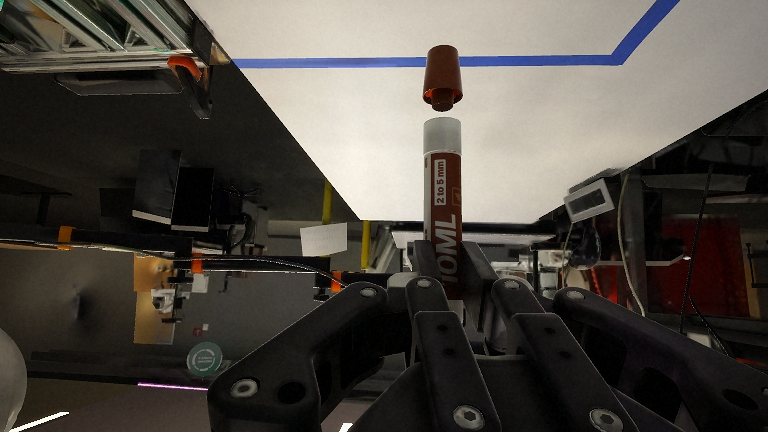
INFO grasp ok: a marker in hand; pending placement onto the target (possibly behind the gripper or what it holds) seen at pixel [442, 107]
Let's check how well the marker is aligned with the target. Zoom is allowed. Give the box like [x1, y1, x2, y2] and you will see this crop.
[400, 90, 530, 220]
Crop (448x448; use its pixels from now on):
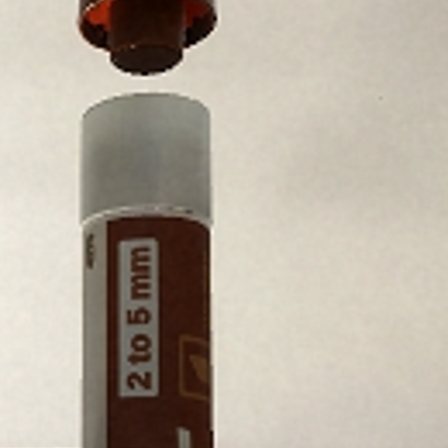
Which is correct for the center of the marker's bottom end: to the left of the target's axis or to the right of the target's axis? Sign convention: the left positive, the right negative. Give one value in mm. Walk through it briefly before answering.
Leading end at (145, 118), target at (146, 61)
Gap along the axis ≈ 6.8 mm
Pushed straight on, it lands at (145, 72)
Its miss has a component of 0.6 px to the left
Scale that way ≈ 7.35 px/mm
Offset = 0.6 / 7.35 = 0.1 mm
So: +0.1
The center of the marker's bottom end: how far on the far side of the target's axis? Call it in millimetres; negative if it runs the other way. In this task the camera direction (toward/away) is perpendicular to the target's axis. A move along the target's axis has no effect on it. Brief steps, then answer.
Leading end at (145, 118), target at (146, 61)
Gap along the axis ≈ 6.8 mm
Pushed straight on, it lands at (145, 72)
Its miss has a component of 10.9 px further from the camera
Scale that way ≈ 3.27 px/mm
Offset = 10.9 / 3.27 = 3.3 mm
So: +3.3
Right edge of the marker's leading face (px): (210, 115)
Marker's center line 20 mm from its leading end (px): (145, 257)
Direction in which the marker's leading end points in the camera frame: [0.02, -0.99, 0.17]
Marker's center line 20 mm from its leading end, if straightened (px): (144, 257)
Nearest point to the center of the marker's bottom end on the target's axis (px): (146, 108)
